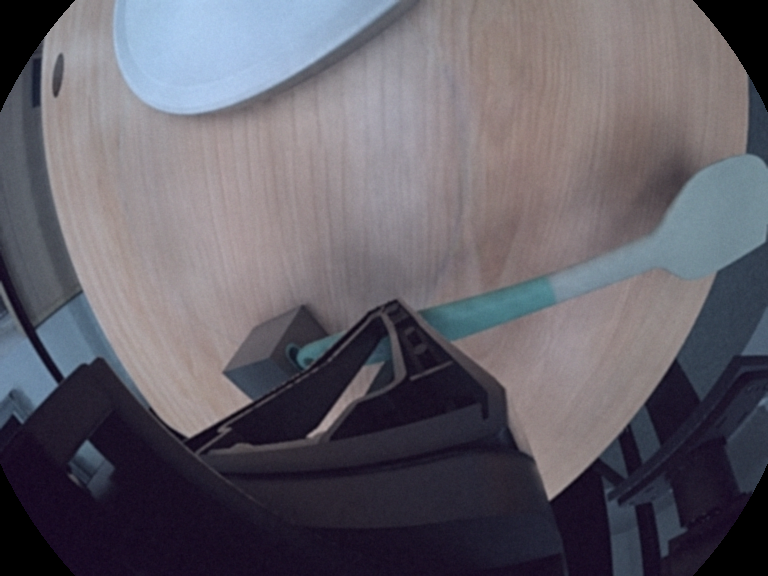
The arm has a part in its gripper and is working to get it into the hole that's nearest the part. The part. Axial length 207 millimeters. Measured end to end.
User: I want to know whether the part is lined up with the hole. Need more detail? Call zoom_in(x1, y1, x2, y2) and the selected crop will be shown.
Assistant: zoom_in(260, 260, 410, 410)
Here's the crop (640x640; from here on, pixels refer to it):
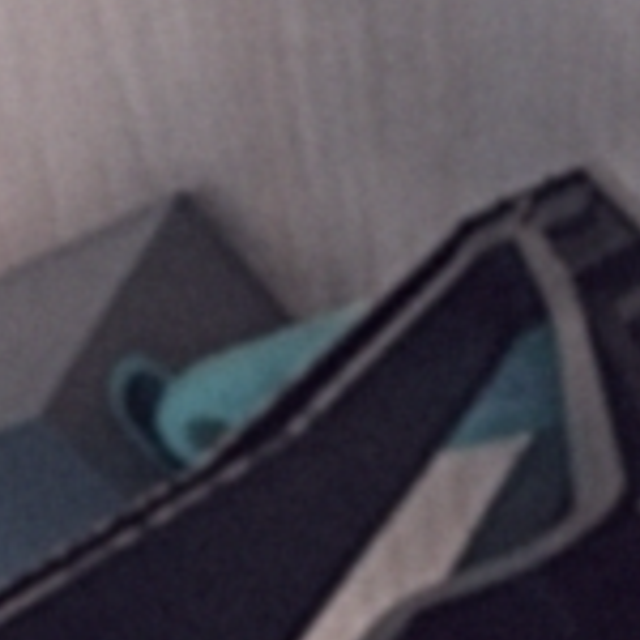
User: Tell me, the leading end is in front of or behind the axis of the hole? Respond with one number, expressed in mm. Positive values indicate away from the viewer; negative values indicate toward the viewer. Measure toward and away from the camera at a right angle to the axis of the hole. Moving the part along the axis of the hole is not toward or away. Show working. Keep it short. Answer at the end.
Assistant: Leading end at (177, 436), hole at (179, 434)
Gap along the axis ≈ 2.0 mm
Pushed straight in, it lands at (165, 440)
Its miss has a component of 15.1 px toward the viewer
Scale that way ≈ 6.67 px/mm
Offset = 15.1 / 6.67 = 2.3 mm
Answer: -2.3
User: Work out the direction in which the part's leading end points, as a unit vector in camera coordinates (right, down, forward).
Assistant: [-0.83, 0.32, 0.45]
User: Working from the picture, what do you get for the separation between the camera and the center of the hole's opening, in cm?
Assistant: 13.6 cm
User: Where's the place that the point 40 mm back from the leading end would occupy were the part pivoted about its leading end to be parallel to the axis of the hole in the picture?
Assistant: (488, 343)
